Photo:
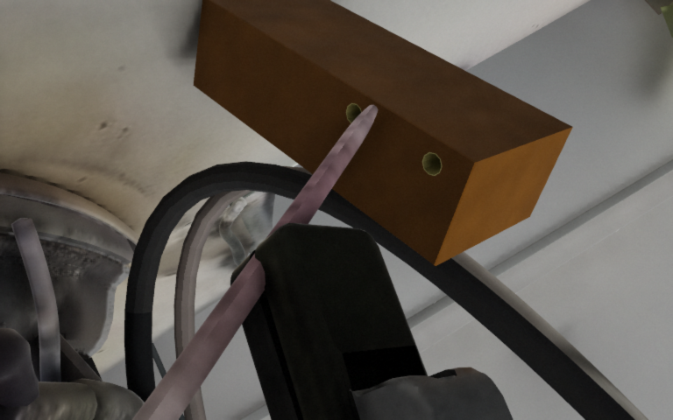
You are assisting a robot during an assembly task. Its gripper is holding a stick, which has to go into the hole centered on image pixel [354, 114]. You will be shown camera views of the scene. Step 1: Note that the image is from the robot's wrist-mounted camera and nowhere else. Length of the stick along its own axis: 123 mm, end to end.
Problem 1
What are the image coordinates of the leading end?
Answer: [372, 109]

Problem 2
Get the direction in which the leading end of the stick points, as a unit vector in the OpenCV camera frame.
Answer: [0.32, -0.52, 0.79]

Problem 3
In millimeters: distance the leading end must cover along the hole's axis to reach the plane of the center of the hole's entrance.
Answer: 5 mm

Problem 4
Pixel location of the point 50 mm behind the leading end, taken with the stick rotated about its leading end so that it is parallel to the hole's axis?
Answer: [186, 150]

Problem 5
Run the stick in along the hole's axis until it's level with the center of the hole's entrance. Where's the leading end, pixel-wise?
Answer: [387, 106]

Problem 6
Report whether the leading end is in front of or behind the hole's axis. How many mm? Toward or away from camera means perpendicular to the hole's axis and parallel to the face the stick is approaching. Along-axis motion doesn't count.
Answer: In front, 11 mm

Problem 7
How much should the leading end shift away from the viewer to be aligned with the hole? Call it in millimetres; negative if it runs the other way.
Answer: 11

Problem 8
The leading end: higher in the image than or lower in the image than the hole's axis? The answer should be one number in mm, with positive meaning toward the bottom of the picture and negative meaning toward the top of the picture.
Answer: 0

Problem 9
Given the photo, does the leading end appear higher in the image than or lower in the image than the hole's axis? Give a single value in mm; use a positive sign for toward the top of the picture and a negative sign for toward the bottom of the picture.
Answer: 0

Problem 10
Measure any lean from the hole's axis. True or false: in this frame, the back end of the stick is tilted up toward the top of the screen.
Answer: False

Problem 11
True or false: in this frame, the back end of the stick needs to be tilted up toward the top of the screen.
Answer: True

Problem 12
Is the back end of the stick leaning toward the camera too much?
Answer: Yes

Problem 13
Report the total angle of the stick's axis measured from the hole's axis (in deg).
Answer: 27.8°
